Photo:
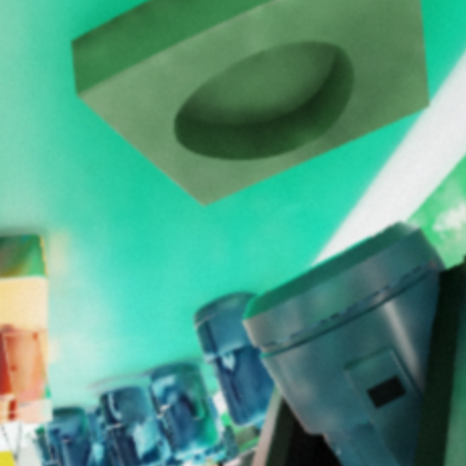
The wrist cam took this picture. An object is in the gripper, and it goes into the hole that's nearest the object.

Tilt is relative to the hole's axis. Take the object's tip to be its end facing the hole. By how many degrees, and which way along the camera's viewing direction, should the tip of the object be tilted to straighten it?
18° away from the camera
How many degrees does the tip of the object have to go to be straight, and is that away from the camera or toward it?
18°, away from the camera
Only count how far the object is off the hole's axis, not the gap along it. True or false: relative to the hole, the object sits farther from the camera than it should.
True
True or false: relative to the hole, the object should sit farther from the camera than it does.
False
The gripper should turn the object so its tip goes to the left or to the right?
So the tip goes to the right.
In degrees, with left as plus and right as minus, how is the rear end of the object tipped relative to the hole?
-6°
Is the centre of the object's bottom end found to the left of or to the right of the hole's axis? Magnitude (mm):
0.6 mm left
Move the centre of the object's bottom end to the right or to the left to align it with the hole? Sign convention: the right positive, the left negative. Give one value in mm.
0.6
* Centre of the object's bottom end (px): (326, 259)
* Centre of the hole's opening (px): (270, 109)
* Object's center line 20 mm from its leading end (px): (369, 337)
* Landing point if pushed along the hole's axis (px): (270, 115)
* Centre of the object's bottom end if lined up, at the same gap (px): (327, 255)
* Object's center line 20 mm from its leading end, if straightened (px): (360, 342)
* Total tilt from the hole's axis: 19°
